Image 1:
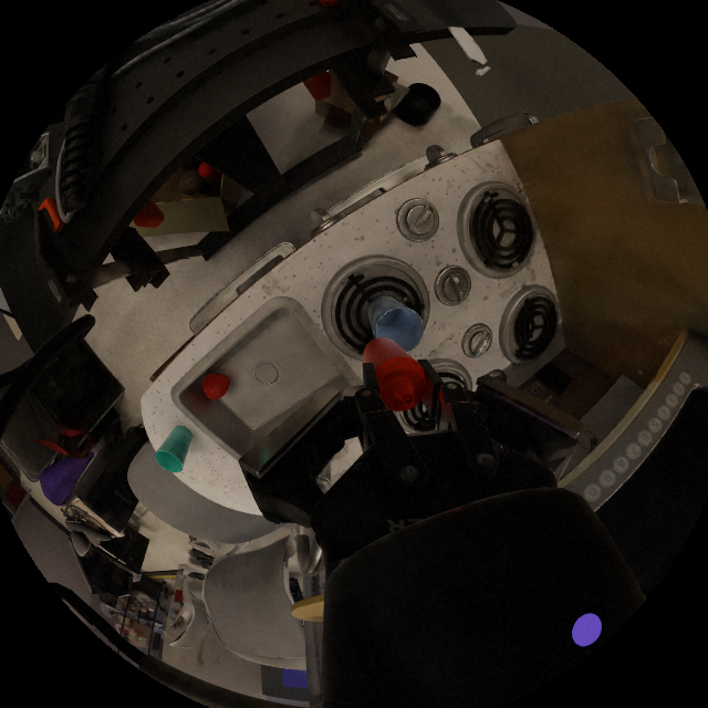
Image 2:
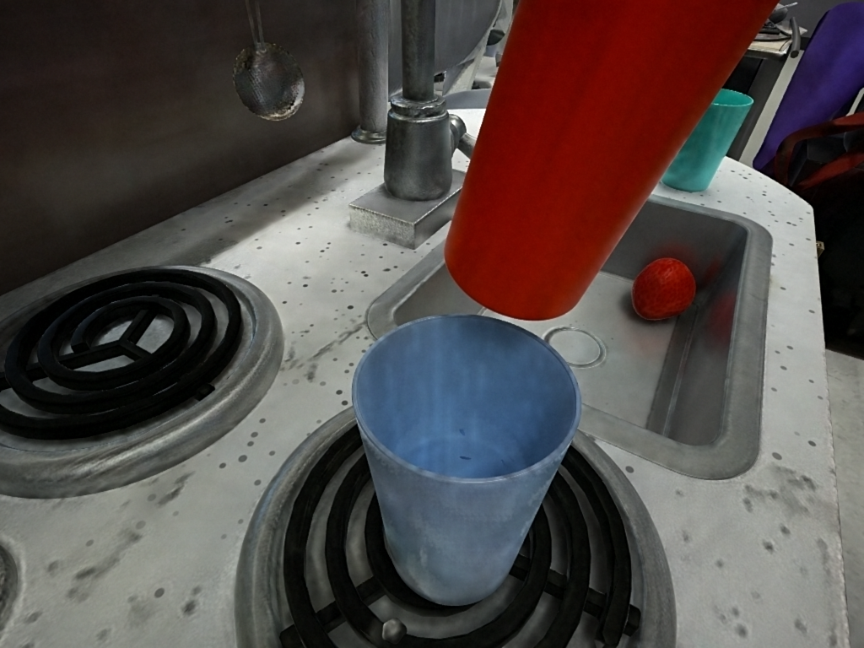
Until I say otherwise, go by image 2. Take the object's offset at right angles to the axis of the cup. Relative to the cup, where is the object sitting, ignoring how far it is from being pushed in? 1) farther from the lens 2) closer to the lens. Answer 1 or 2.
1

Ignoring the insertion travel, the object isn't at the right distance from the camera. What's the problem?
It's too far from the camera.

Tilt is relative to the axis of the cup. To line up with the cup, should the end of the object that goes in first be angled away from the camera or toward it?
toward

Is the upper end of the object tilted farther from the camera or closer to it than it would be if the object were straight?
closer

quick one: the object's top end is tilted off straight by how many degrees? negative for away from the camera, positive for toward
+7°

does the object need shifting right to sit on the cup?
no

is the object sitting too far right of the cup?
yes

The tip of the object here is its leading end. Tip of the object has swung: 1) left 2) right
1

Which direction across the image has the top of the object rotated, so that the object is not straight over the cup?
Right
